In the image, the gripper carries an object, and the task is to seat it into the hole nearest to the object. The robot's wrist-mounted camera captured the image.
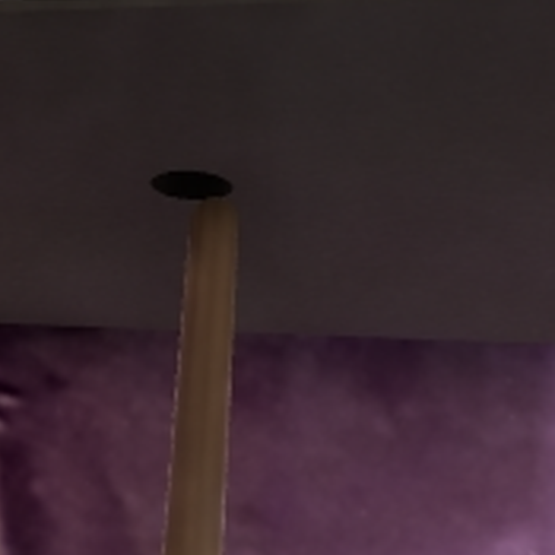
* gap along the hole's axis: 1.9 mm
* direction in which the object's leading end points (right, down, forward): [0.08, -0.99, 0.13]

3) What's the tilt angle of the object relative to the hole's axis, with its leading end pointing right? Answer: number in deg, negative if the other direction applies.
-1
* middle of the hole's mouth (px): (191, 185)

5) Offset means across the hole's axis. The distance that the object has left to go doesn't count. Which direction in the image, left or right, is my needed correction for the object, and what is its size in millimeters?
Left, 2.2 mm
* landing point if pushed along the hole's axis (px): (217, 179)

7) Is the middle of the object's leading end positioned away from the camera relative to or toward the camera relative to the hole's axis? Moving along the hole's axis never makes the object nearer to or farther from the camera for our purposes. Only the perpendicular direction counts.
toward

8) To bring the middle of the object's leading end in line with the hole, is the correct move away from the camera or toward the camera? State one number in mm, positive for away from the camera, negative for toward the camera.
1.9
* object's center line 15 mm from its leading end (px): (204, 373)
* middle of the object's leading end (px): (215, 200)
